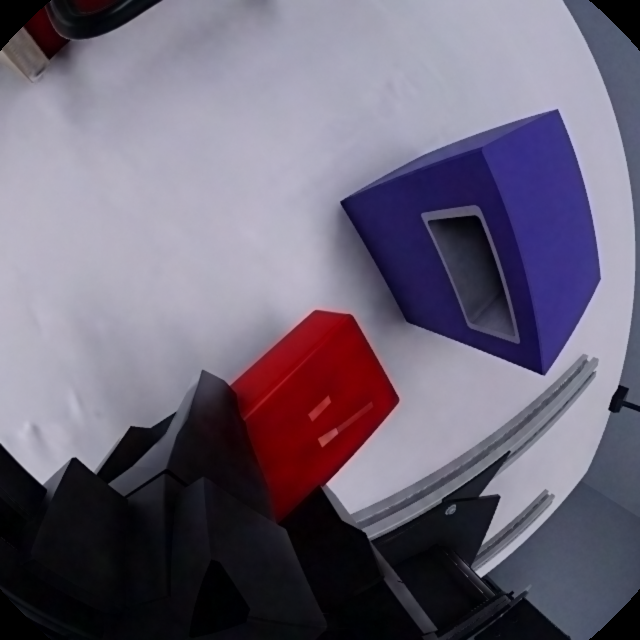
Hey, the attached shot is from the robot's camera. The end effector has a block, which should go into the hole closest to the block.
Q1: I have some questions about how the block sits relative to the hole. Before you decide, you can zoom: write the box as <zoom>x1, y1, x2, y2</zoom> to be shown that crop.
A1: <zoom>210, 140, 590, 520</zoom>
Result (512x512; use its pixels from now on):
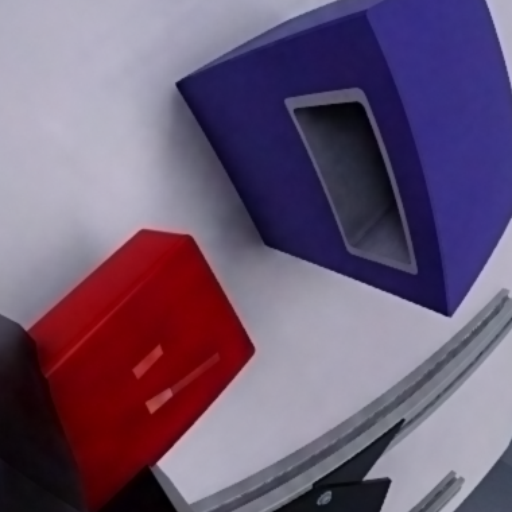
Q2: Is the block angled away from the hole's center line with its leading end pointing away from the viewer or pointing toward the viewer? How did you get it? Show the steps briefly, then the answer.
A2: If it were straight, the block would be seen about 80° from end-on
It's seen about 67° from end-on
Its back end leans 80 - 67 = 13° toward the viewer, so its leading end points away from the viewer
So: away
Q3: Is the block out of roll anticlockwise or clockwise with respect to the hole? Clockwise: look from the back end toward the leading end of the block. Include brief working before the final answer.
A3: Across its leading end, its midline runs from (168, 226) to (233, 341)
Matched to the hole, that would run from (165, 225) to (236, 342)
So it's rolled about 4° clockwise
So: clockwise
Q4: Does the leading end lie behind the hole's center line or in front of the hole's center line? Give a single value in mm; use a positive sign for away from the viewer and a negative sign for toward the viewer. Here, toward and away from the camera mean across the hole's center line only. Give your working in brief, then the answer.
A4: Leading end at (204, 289), hole at (356, 186)
Gap along the axis ≈ 31.9 mm
Pushed straight in, it lands at (320, 192)
Its miss has a component of 31.3 px away from the viewer
Scale that way ≈ 2.82 px/mm
Offset = 31.3 / 2.82 = 11.1 mm
So: 11.1
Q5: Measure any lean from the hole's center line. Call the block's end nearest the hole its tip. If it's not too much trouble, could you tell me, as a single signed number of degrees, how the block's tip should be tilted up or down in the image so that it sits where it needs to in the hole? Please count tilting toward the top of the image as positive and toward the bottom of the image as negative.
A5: -7°
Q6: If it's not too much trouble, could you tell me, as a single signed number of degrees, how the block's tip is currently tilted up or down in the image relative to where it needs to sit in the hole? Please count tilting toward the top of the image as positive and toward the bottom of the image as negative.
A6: +7°
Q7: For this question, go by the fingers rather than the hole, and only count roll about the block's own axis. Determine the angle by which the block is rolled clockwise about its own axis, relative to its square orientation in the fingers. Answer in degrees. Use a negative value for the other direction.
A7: 1
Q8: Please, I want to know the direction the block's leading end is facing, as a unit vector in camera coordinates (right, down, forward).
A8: [0.70, -0.61, 0.37]
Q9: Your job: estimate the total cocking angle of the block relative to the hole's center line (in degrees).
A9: 14
